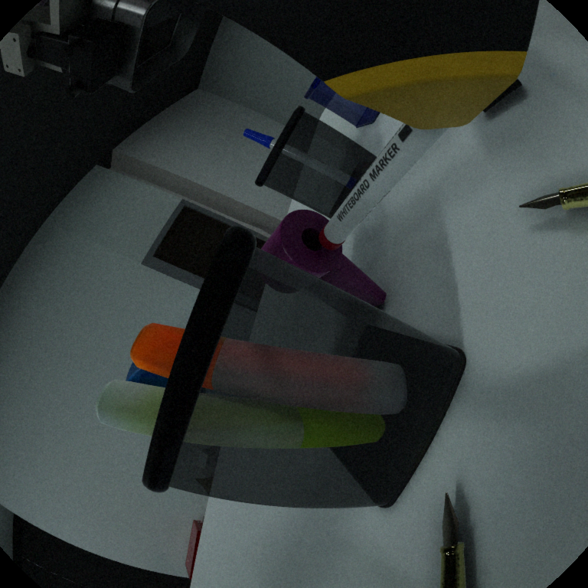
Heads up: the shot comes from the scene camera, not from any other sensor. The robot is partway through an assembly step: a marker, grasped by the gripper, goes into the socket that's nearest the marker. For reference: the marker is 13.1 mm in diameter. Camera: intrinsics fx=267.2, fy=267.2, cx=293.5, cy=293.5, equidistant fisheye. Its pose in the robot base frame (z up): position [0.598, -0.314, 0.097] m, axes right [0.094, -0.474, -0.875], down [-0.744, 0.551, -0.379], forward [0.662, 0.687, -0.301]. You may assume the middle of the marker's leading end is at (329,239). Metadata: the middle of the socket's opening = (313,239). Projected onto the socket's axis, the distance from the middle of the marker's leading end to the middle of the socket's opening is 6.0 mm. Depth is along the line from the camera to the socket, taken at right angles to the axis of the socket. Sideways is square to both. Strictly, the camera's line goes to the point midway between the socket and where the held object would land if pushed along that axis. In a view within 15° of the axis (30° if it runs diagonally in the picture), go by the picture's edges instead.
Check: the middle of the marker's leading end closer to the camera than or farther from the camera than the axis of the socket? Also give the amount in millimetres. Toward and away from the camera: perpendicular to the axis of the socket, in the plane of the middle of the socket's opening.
3.7 mm farther
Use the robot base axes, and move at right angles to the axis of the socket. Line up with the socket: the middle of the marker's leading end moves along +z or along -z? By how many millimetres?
7.1 mm +z
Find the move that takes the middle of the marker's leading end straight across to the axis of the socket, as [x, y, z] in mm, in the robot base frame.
[-0.5, 0.2, 7.1]
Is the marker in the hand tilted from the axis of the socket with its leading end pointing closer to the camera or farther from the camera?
farther
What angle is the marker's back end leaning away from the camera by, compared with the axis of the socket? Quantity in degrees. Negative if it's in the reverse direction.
-8
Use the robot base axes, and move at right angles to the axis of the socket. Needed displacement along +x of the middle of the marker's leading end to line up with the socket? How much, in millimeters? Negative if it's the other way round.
-0.5
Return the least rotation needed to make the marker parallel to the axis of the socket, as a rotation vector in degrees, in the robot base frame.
[9, -3, 5]
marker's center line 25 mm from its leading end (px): (349,216)
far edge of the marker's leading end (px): (336,233)
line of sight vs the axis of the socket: 41°
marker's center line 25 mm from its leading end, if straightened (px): (357,216)
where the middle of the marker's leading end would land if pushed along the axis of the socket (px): (324,244)
